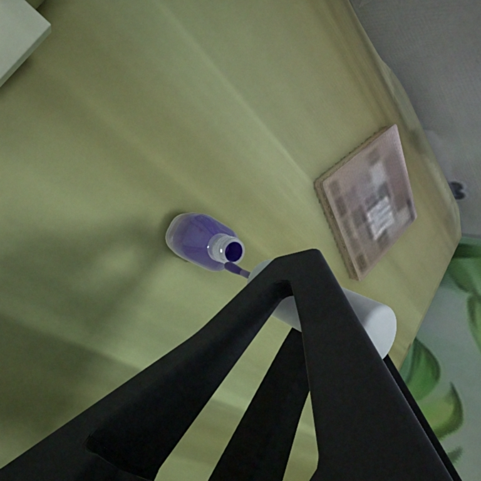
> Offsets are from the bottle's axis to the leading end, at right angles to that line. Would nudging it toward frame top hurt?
No
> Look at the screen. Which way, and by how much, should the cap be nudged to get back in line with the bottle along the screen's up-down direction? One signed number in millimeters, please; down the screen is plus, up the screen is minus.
-6 mm
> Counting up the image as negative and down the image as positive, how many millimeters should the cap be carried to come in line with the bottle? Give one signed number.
-6 mm
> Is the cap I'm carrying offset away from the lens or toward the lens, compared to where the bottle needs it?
It's offset toward the lens.
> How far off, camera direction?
5 mm too close to the camera.
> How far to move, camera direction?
5 mm away from the camera.
